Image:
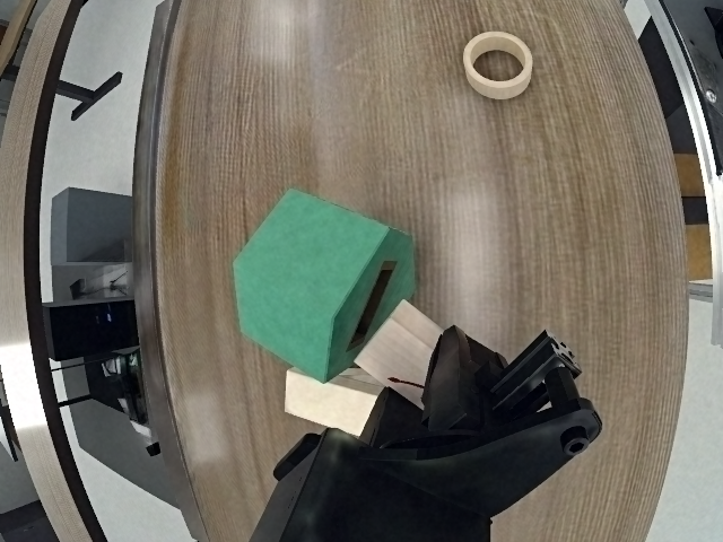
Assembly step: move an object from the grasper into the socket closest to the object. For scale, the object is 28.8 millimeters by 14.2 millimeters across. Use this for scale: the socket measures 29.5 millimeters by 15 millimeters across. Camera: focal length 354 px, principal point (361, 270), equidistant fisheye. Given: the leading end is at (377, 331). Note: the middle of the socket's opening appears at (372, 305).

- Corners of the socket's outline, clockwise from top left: (381, 270), (393, 269), (364, 336), (350, 343)
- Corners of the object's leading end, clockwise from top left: (403, 297), (389, 318), (352, 362), (368, 341)
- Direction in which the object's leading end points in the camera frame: [-0.79, -0.61, 0.11]
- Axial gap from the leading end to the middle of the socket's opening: 0.62 cm
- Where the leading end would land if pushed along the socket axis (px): (363, 323)
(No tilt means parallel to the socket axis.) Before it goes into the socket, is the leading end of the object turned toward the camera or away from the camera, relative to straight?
toward
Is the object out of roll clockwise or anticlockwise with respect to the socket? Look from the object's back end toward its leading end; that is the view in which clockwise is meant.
Anticlockwise
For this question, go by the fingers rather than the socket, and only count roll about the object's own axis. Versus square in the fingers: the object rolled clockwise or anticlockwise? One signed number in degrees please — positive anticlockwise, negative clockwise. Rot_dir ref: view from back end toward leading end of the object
11
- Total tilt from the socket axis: 17 deg
